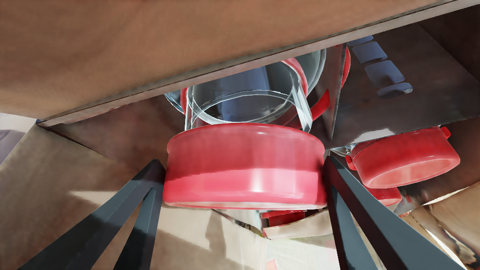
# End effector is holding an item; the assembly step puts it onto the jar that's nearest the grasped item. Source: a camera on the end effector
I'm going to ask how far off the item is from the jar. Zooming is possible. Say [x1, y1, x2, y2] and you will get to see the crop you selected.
[120, 20, 350, 250]
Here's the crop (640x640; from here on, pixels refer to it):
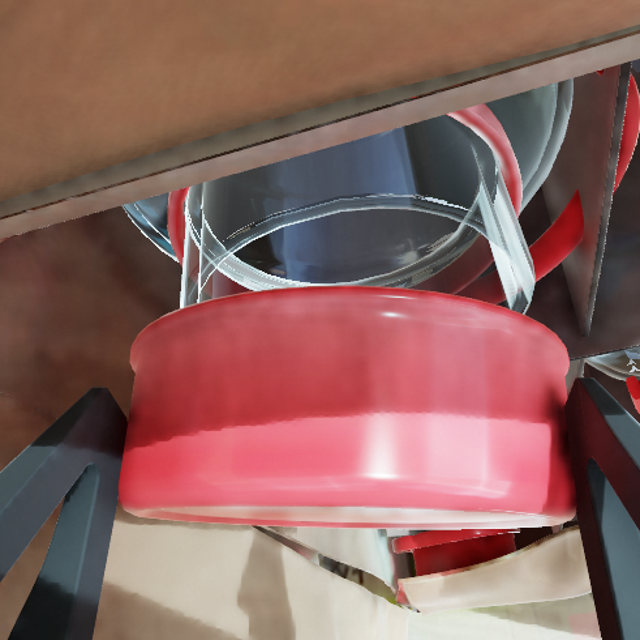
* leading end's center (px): (347, 374)
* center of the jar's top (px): (358, 325)
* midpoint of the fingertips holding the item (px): (336, 399)
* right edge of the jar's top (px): (532, 304)
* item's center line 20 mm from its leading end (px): (346, 450)
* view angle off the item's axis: 73 degrees
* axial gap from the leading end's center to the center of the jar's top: 15 mm
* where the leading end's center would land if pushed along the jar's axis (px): (341, 325)
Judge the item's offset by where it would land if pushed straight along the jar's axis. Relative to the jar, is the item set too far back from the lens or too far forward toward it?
Too far forward toward the lens, 1 mm.
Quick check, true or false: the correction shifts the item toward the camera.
False
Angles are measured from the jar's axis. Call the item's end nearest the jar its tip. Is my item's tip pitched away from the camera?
No.
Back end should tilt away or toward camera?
toward
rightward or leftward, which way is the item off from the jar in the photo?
leftward
